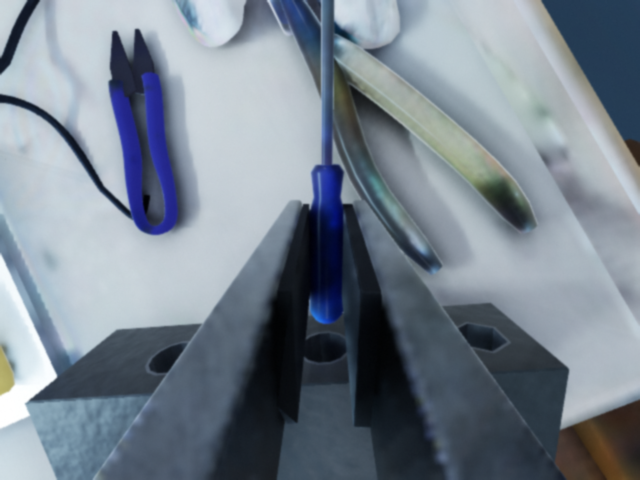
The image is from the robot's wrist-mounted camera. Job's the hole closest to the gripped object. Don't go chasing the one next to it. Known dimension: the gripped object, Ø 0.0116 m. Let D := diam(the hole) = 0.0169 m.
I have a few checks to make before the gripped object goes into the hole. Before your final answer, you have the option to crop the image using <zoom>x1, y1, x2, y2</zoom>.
<zoom>180, 230, 410, 460</zoom>
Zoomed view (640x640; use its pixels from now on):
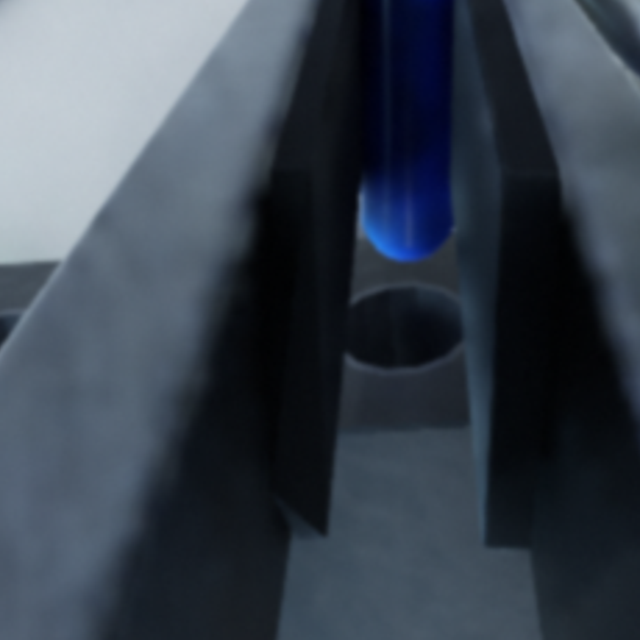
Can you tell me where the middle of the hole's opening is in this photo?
(401, 324)
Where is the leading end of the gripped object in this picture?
(408, 241)
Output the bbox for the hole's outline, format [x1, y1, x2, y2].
[335, 286, 468, 368]
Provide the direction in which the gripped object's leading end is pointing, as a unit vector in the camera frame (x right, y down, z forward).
[0.00, 0.94, 0.33]
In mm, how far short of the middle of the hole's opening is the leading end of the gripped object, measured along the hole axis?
11.9 mm
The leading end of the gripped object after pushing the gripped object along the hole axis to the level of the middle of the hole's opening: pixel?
(415, 326)
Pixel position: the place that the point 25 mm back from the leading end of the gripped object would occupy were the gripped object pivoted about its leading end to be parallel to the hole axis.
(390, 44)
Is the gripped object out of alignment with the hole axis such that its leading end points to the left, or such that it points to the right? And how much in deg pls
Left, 5°
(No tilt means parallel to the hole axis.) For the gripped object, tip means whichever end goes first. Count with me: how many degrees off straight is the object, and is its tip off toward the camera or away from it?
5 degrees, away from the camera.
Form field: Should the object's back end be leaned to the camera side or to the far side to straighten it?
The back end should be leaned 5° to the far side.
